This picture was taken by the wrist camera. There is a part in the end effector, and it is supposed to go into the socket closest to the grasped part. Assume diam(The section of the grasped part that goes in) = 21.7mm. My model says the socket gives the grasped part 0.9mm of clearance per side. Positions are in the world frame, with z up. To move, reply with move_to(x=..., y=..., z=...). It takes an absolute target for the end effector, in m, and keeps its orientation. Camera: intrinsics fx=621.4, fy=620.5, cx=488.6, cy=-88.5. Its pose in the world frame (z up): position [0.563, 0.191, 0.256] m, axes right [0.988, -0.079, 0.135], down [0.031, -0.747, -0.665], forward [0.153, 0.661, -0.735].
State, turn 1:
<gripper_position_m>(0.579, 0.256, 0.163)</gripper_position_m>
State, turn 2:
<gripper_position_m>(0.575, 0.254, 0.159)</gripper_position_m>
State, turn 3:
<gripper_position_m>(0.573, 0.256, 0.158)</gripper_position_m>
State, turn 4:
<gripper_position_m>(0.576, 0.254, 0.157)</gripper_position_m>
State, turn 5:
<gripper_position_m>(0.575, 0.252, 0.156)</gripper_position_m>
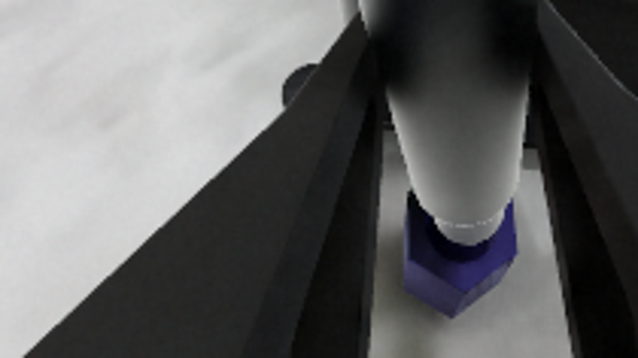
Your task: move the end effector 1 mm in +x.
move_to(x=0.576, y=0.252, z=0.156)
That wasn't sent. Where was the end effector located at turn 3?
(0.573, 0.256, 0.158)
